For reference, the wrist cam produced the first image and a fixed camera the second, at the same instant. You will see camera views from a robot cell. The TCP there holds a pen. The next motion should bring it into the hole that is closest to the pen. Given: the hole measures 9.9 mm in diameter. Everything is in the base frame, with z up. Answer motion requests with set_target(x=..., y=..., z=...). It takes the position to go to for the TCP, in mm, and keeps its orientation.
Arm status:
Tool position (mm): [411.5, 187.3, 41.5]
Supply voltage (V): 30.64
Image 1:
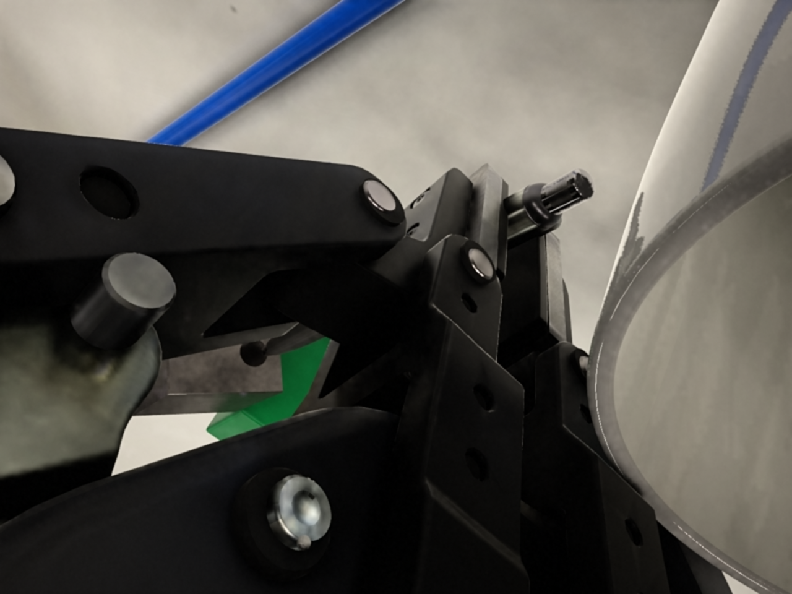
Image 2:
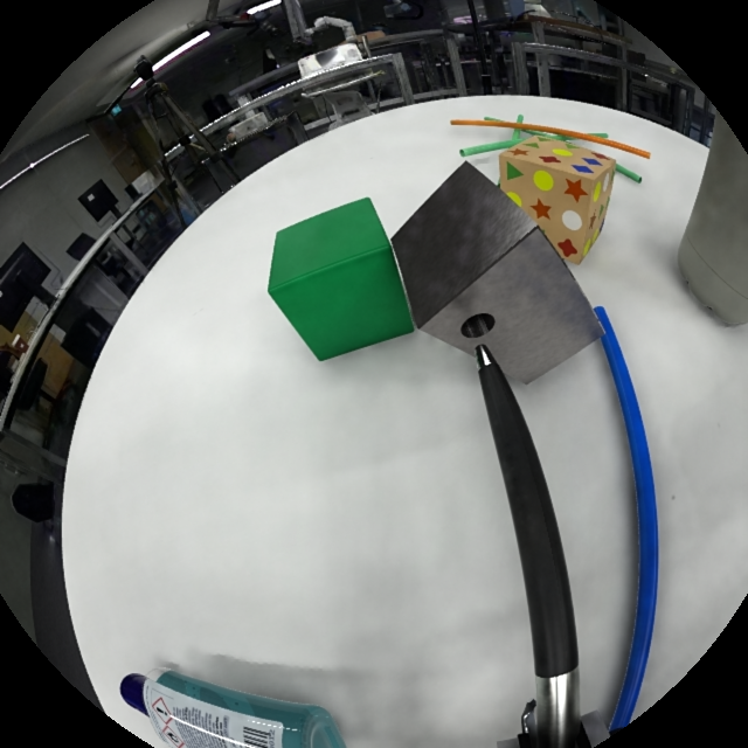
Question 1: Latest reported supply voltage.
30.64 V
